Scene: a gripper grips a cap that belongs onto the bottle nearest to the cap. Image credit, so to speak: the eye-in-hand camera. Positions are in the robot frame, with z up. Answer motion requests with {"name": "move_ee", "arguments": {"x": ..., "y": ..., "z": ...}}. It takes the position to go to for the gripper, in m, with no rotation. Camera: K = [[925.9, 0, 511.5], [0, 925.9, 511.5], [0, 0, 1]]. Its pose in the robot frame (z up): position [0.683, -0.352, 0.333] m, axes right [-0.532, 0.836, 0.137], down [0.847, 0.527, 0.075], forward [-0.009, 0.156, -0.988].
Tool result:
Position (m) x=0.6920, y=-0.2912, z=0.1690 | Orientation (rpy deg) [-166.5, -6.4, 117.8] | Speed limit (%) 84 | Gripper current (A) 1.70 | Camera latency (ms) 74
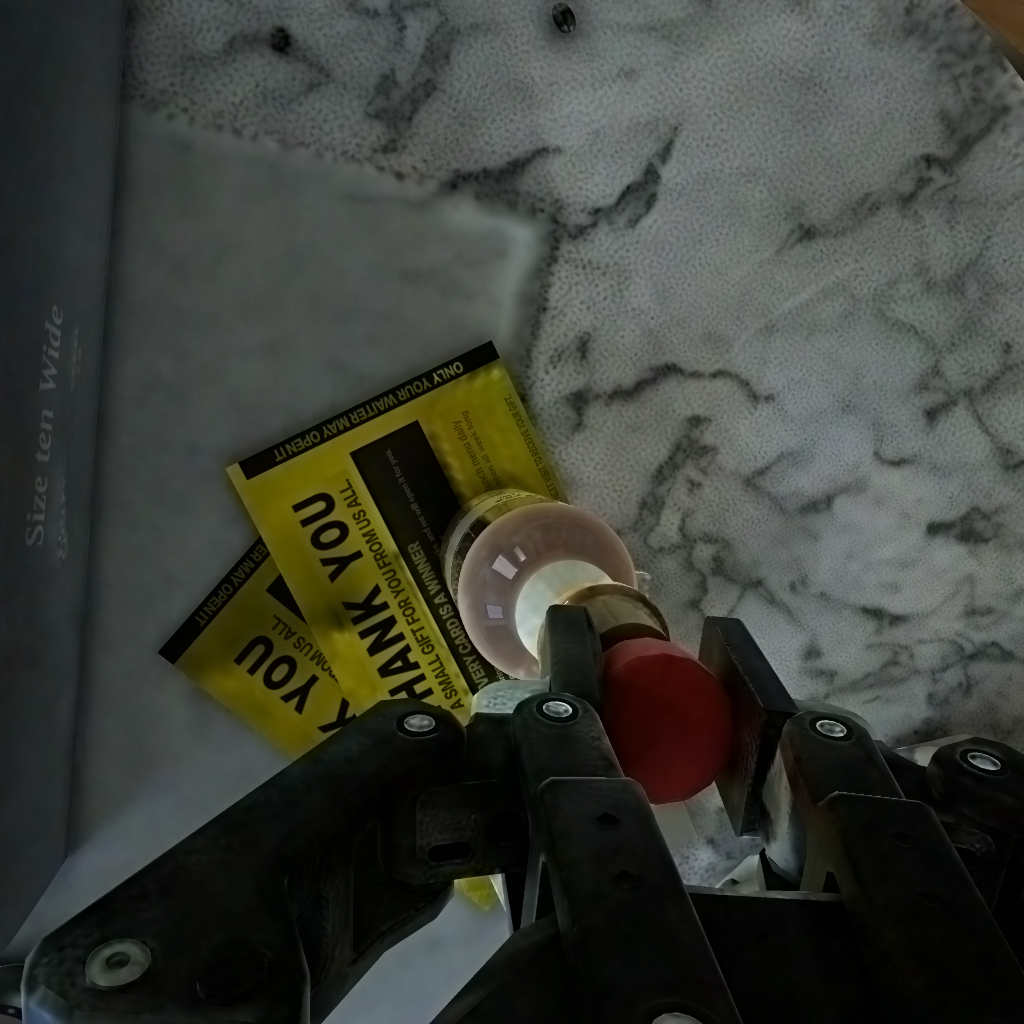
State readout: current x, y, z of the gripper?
x=0.6920, y=-0.2912, z=0.1690
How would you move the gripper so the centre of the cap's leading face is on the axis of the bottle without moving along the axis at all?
{"name": "move_ee", "arguments": {"x": 0.6889, "y": -0.2945, "z": 0.1690}}
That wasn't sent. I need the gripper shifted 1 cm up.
{"name": "move_ee", "arguments": {"x": 0.6920, "y": -0.2912, "z": 0.1790}}
